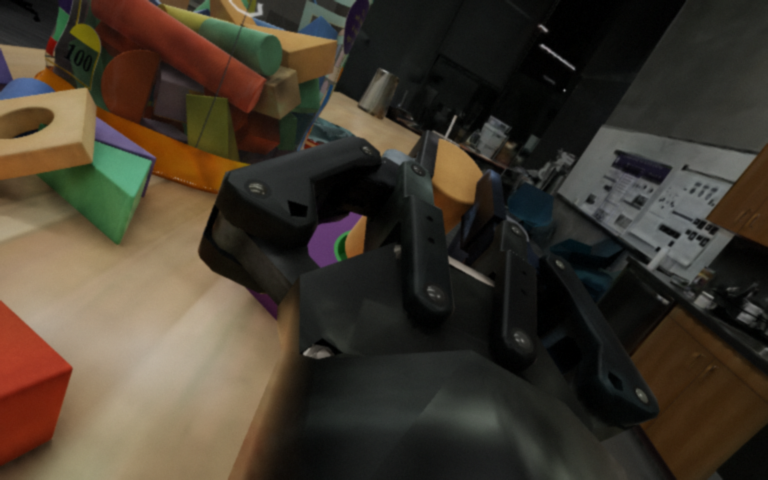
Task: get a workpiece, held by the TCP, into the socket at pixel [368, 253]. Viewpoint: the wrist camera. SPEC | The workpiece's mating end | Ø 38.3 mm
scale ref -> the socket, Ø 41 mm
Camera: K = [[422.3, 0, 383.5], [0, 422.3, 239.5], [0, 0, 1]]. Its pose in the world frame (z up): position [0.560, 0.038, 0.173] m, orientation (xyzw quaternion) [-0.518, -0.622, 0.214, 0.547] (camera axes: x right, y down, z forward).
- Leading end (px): x=374, y=254
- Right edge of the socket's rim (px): x=398, y=263
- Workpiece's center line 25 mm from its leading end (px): x=396, y=230
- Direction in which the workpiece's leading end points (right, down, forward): [-0.48, 0.53, 0.70]
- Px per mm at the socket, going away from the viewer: 1.0
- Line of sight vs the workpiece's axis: 43°
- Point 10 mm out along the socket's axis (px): x=372, y=242
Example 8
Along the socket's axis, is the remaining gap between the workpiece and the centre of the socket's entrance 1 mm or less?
No
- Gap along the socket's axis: 24.7 mm
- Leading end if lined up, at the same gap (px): x=378, y=225
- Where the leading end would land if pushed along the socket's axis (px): x=364, y=282
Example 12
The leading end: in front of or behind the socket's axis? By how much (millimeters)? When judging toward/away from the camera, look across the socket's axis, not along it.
In front, 25.7 mm
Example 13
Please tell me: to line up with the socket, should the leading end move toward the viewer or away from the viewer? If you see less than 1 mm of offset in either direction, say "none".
Away
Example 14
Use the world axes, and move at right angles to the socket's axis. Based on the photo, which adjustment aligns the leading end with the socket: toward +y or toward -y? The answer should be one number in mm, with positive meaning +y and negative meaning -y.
0.9
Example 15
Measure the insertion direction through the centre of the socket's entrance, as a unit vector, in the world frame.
[-0.33, 0.23, -0.91]
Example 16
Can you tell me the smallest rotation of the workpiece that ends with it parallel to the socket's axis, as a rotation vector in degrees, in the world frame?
[12, -8, -7]
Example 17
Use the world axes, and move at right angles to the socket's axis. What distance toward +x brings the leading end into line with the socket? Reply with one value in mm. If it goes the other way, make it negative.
-24.4
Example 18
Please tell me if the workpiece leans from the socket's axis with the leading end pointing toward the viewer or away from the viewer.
Away
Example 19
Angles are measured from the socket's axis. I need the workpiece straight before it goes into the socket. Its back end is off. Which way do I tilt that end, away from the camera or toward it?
Away from the camera.
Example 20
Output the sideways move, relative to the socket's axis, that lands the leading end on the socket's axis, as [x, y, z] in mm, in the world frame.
[-24.4, 0.9, 9.1]
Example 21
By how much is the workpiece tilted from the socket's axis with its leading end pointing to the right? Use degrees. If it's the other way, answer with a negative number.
-15
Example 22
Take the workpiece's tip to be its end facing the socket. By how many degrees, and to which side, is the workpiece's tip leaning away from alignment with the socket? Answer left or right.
15 degrees, left
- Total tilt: 16°
